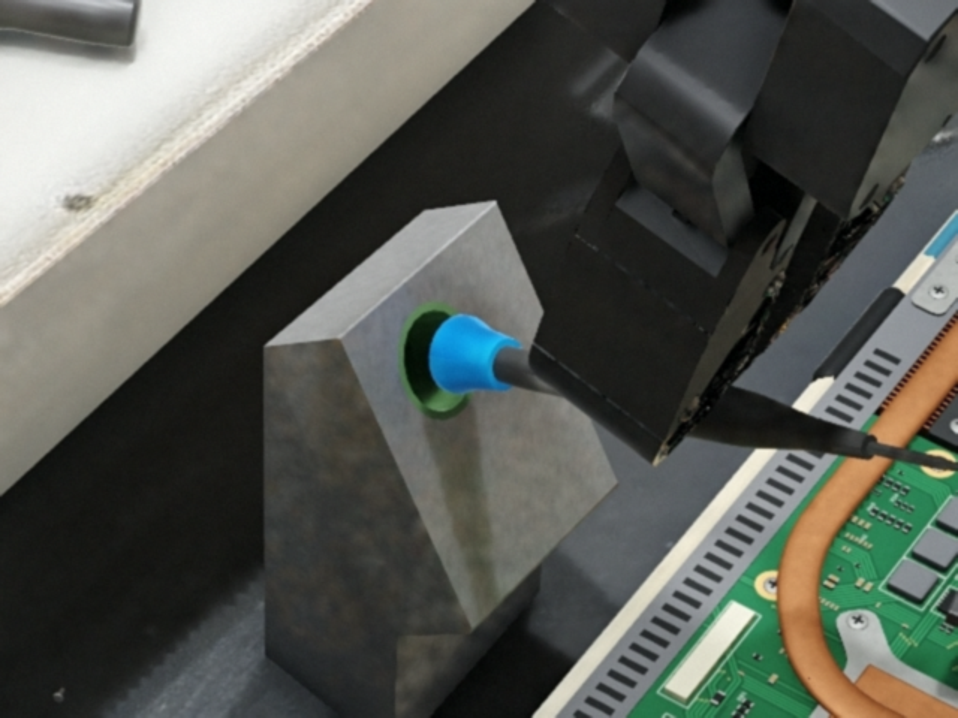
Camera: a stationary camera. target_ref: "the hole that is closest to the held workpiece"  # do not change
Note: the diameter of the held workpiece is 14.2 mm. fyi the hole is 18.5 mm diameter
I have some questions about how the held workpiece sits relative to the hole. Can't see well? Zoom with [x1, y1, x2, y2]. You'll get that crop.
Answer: [300, 240, 550, 490]
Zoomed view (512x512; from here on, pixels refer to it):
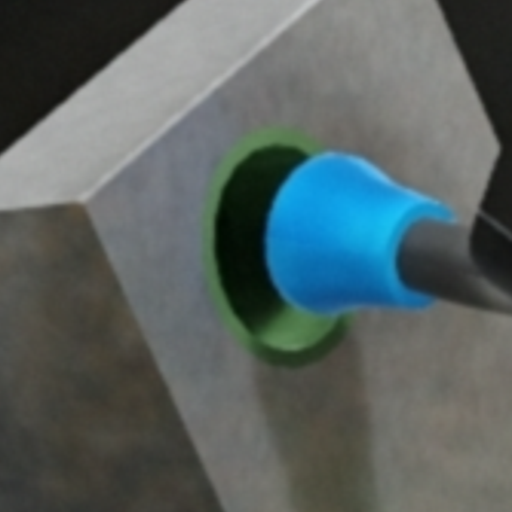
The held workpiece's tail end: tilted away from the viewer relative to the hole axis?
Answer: no
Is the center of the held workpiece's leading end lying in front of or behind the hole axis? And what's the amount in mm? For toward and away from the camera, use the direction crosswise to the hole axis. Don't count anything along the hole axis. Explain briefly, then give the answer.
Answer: Leading end at [315, 230], hole at [284, 247]
Gap along the axis ≈ 4.9 mm
Pushed straight in, it lands at [275, 235]
Its miss has a component of 8.3 px toward the viewer
Scale that way ≈ 7.5 px/mm
Offset = 8.3 / 7.5 = 1.1 mm
Final answer: in front, 1.1 mm
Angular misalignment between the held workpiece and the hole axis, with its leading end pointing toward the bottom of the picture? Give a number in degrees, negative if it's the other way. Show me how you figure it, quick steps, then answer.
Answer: Leading end at [315, 230]
10 mm back along its center line: [395, 248]
If it were straight, that would be at [399, 221]
The difference has a component of 26.2 px toward the bottom of the picture
At about 11.29 px/mm, that's 26.2 / 11.29 = 2.3 mm
Its tail end leans asin(2.3 / 10) = 13° that way, so its leading end points toward the top of the picture
Final answer: -13
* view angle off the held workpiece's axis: 46°
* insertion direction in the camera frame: [-0.75, 0.08, 0.66]
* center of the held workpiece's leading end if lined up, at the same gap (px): [325, 243]
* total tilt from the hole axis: 14°
